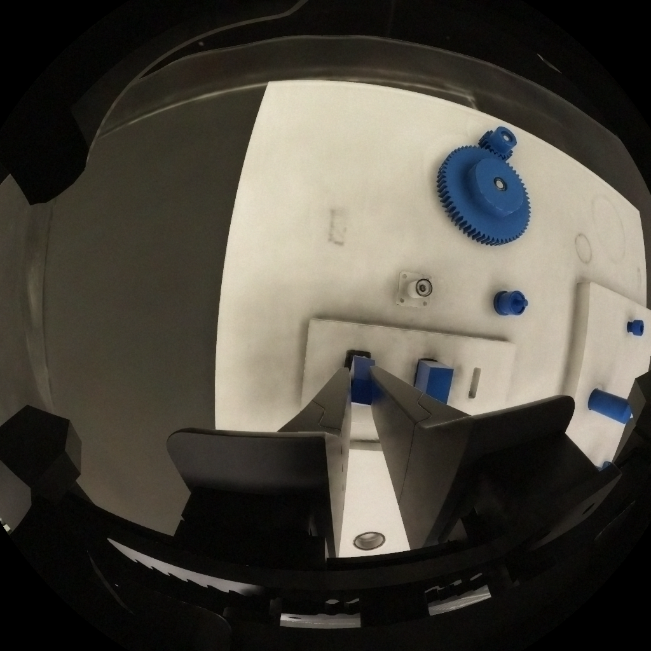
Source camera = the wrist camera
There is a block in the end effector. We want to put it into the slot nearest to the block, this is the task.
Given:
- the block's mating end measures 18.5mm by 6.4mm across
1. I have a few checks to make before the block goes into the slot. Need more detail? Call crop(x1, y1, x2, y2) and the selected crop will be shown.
crop(300, 320, 400, 420)
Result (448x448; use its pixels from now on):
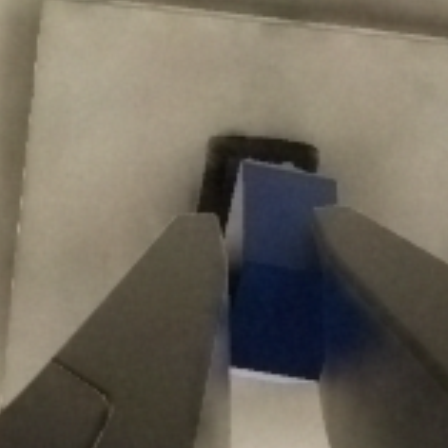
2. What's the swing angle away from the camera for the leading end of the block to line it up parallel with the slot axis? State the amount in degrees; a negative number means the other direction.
0
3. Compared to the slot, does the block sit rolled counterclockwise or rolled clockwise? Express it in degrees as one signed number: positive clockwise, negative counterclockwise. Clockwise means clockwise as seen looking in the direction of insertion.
5
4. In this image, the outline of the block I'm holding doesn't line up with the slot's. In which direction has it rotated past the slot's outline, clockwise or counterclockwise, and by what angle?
Clockwise, 5°.
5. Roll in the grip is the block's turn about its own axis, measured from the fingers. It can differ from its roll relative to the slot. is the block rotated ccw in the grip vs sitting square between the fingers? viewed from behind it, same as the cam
no
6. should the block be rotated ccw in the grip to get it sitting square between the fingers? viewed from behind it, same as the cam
yes
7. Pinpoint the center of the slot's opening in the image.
(249, 246)
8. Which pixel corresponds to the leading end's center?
(256, 246)
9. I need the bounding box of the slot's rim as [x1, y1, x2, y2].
[203, 155, 296, 334]
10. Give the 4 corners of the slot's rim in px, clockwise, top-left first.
(226, 155), (296, 162), (271, 334), (203, 327)
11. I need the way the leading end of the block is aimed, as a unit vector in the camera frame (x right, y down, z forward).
[0.03, -0.06, 1.00]
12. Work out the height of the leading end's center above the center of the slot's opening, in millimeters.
0 mm
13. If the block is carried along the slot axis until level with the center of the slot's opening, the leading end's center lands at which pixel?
(255, 245)
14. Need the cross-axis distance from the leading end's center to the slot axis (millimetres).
1 mm
